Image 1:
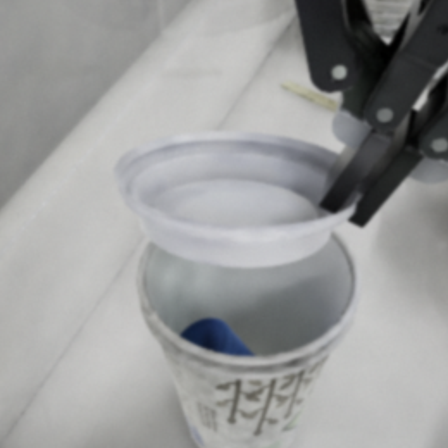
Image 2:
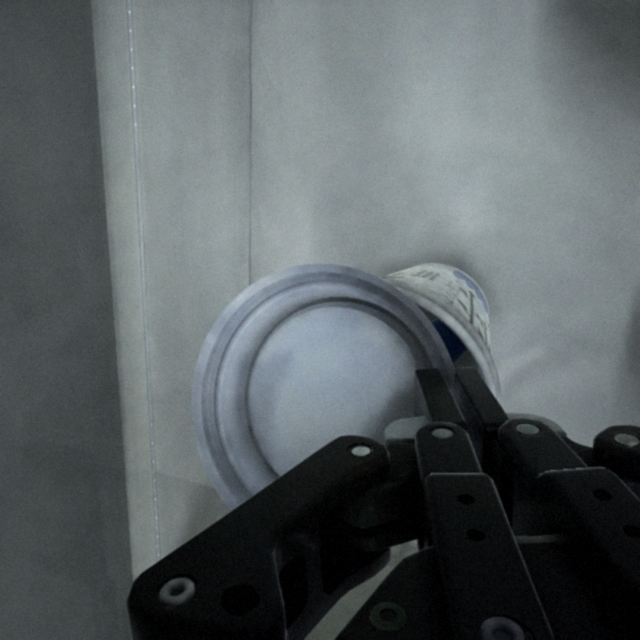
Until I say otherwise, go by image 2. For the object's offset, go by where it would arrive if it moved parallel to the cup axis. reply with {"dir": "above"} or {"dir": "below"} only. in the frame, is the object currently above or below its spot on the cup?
{"dir": "above"}
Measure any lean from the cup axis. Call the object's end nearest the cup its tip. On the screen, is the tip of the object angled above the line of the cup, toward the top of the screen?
No
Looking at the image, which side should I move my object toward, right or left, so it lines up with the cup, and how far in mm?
Right, 7.7 mm
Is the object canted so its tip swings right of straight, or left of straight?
Right
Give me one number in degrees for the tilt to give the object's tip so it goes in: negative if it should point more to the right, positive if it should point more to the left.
+2°
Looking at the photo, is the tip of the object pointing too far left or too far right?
It's pointing too far right.
